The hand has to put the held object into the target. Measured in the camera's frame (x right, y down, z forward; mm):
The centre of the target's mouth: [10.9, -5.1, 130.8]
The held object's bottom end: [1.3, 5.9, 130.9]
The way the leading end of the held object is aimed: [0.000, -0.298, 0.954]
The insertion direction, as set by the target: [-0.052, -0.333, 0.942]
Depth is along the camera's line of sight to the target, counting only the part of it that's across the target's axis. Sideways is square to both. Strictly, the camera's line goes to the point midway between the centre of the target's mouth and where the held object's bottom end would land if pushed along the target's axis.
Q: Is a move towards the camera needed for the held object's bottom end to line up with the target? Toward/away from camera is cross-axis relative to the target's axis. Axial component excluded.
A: yes
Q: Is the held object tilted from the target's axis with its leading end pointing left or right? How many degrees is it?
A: right, 2°
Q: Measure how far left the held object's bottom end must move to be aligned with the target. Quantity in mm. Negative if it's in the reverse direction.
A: -12.2
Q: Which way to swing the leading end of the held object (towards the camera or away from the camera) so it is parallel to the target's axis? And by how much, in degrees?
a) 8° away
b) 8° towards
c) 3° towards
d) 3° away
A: c
